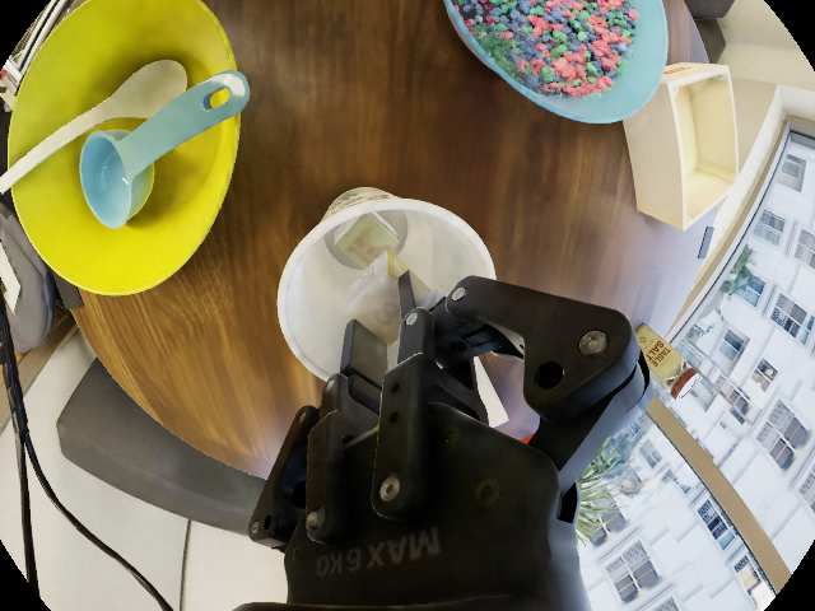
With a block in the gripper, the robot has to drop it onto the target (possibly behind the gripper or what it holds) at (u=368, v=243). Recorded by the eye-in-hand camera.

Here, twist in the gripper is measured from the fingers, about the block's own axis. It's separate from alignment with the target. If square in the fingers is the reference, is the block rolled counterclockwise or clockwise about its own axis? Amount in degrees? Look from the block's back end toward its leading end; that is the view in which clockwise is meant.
0 degrees

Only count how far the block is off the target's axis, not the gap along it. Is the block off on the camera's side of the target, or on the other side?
the other side

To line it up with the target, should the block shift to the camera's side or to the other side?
the camera's side

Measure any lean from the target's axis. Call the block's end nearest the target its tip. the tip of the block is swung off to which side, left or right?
right

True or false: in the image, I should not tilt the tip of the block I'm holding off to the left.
False

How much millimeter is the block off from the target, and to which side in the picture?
3 mm to the right

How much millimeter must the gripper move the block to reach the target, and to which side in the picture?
3 mm to the left

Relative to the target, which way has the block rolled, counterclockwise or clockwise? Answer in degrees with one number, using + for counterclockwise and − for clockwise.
0

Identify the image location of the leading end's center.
(387, 283)

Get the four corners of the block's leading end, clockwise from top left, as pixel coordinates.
(348, 284), (387, 247), (426, 283), (387, 316)

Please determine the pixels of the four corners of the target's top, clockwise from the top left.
(367, 209), (402, 241), (369, 275), (333, 246)

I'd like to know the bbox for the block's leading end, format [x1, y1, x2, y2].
[348, 247, 426, 316]

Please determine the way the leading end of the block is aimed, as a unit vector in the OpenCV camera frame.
[-0.06, -0.52, 0.85]

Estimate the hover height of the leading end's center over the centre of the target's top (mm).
33 mm

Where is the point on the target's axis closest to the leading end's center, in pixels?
(375, 264)

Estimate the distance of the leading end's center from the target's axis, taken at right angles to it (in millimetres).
13 mm
